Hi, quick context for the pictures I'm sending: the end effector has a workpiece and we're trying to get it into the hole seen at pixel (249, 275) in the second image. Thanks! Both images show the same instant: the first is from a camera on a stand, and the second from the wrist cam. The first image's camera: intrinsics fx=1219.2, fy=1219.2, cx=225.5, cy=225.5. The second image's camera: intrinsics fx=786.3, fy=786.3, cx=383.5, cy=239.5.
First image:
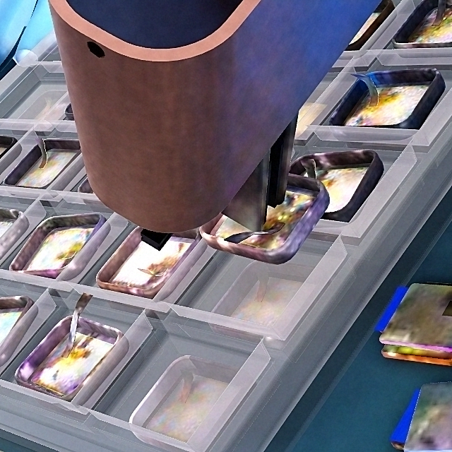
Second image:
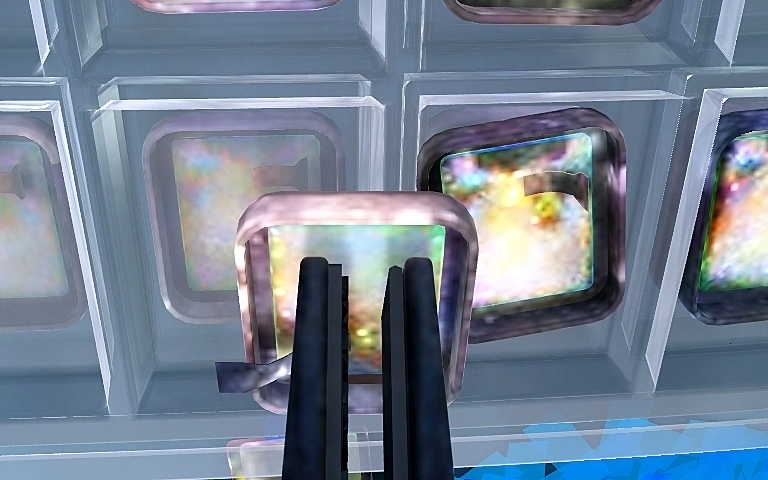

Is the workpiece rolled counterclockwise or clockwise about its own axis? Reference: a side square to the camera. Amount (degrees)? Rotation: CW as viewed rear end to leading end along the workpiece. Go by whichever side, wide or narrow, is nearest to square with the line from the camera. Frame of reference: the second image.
clockwise, 1°
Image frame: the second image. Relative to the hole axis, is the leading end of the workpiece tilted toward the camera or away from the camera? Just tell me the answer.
toward
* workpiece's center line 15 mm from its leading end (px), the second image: [357, 351]
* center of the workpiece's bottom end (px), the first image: [268, 222]
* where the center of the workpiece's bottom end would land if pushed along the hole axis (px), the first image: [276, 233]
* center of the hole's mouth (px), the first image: [248, 267]
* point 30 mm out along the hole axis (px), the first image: [212, 214]
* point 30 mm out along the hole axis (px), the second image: [238, 376]
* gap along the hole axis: 6 mm
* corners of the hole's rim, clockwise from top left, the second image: [83, 108], [387, 106], [379, 407], [134, 417]
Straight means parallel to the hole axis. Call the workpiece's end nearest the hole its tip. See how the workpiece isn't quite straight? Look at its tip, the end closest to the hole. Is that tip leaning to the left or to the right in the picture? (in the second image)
Right
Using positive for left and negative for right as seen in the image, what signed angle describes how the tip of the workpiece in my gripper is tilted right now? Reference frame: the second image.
-3°
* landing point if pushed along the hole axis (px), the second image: [354, 274]
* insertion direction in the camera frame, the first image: [0.48, 0.71, 0.52]
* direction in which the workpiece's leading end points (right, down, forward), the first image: [0.41, 0.65, 0.64]
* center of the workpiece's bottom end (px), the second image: [356, 292]
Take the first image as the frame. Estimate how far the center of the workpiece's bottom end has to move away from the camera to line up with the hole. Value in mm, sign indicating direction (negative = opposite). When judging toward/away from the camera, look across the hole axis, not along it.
-10
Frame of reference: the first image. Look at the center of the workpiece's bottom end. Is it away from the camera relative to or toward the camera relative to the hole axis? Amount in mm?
away, 10 mm
